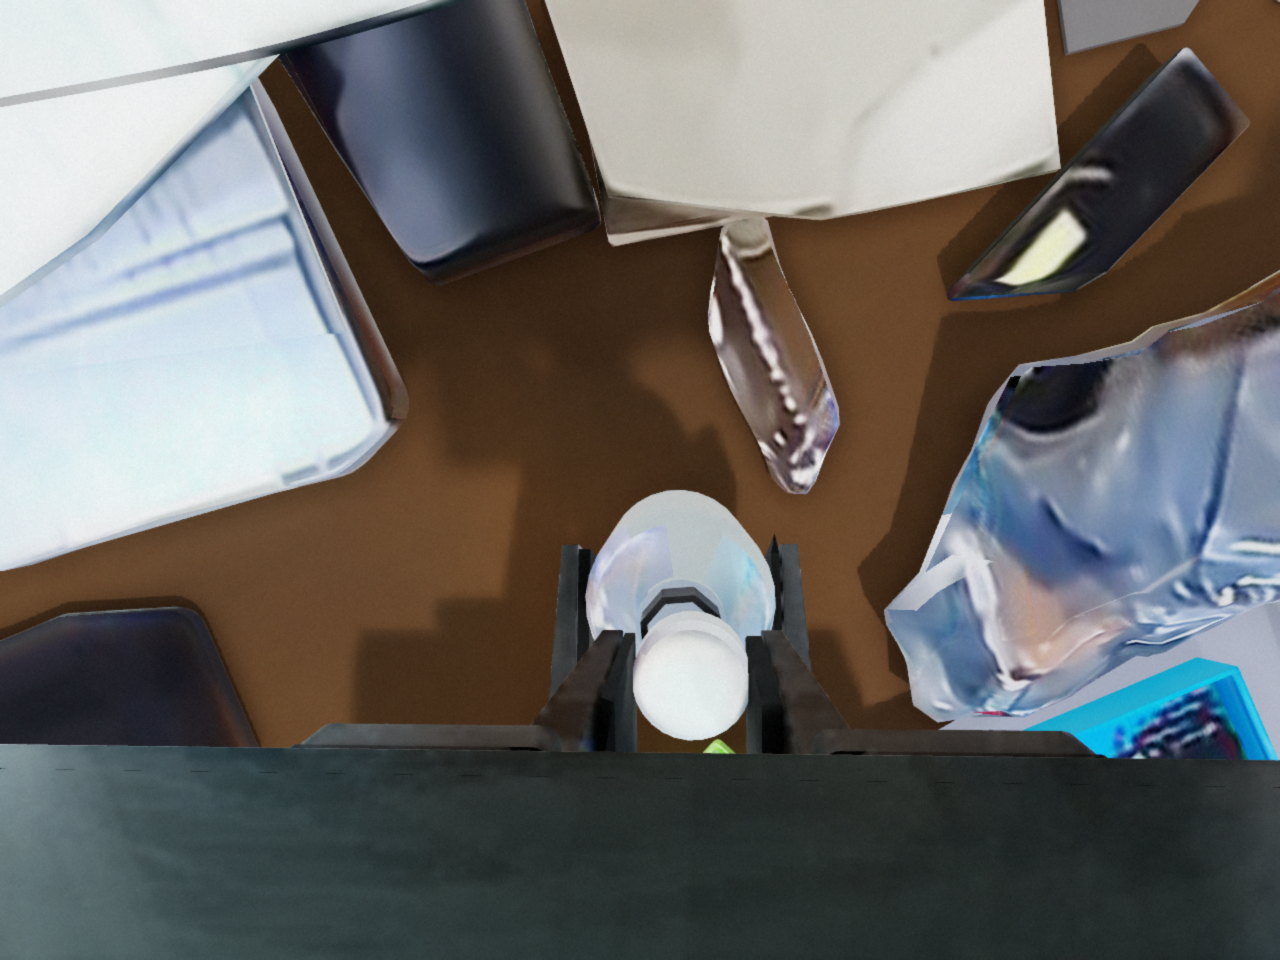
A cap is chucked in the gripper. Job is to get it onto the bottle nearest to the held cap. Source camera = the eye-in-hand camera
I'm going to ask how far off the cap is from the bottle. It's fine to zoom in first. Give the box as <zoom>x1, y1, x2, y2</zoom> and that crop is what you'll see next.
<zoom>600, 520, 830, 750</zoom>
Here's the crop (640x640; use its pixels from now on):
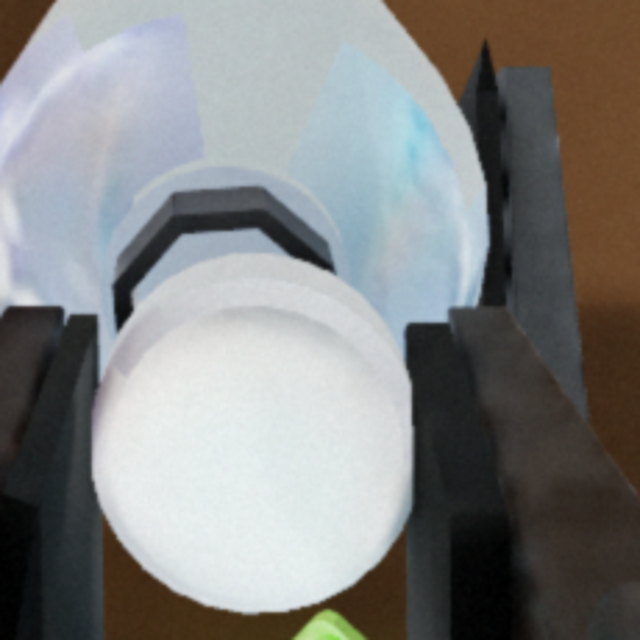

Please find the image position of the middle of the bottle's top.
(226, 321)

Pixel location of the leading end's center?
(255, 408)

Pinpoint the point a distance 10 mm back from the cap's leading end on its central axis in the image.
(255, 442)

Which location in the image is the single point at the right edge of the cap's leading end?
(412, 411)

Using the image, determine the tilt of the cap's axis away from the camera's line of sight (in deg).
13°

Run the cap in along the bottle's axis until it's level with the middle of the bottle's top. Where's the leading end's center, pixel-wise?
(254, 398)

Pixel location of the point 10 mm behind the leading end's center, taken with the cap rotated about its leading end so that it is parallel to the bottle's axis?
(258, 450)

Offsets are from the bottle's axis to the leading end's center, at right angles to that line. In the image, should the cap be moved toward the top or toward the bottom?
Top

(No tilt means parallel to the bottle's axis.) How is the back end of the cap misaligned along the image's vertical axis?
Tilted up

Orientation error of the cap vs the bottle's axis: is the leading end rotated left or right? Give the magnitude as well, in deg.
Right, 1°

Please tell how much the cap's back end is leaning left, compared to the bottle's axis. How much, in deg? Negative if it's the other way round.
1

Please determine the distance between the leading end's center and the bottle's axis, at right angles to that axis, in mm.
5.9 mm
